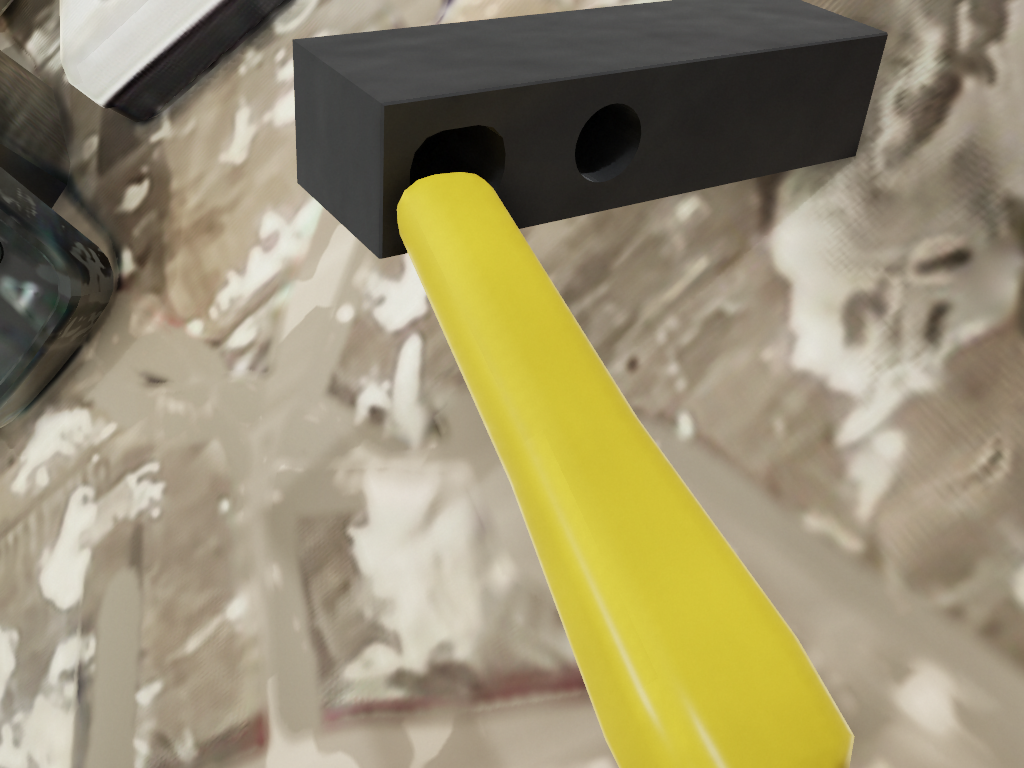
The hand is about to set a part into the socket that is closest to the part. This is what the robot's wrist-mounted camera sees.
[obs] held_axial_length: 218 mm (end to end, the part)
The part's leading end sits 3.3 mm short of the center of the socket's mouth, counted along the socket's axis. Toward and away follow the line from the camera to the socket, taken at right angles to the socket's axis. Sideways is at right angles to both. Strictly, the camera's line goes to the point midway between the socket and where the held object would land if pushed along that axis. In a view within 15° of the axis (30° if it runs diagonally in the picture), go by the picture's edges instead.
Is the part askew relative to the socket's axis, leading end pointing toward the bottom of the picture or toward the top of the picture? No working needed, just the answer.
Up
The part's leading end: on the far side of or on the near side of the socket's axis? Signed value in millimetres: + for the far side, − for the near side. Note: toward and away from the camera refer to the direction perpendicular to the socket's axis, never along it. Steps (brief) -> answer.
Leading end at (441, 202), socket at (458, 170)
Gap along the axis ≈ 3.3 mm
Pushed straight in, it lands at (430, 193)
Its miss has a component of 9.0 px to the near side
Scale that way ≈ 5.28 px/mm
Offset = 9.0 / 5.28 = 1.7 mm
Answer: -1.7
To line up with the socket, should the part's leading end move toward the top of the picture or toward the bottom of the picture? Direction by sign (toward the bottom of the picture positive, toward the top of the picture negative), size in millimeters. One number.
-5.2
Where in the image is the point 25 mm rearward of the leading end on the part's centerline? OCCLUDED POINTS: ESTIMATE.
(503, 320)
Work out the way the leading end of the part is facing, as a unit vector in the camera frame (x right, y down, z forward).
[-0.37, -0.74, 0.57]
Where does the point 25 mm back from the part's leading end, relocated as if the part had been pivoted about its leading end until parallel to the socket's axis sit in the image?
(535, 275)
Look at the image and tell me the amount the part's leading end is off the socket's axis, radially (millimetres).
5.5
